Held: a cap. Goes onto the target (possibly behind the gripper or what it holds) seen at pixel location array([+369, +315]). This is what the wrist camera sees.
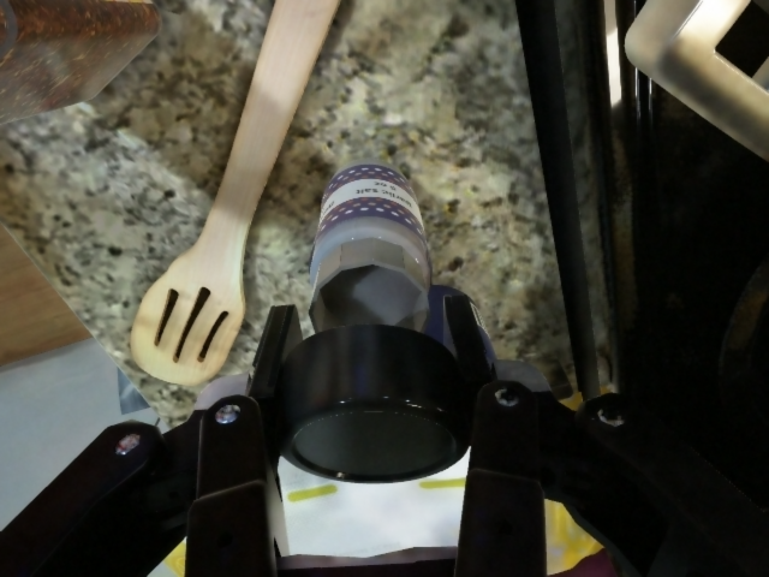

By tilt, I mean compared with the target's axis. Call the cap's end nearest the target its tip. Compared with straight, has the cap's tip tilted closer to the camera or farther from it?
Closer to the camera.

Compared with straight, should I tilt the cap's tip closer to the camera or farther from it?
Farther from the camera.

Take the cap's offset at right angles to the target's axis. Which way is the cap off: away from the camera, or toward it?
toward

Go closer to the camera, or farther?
Farther.
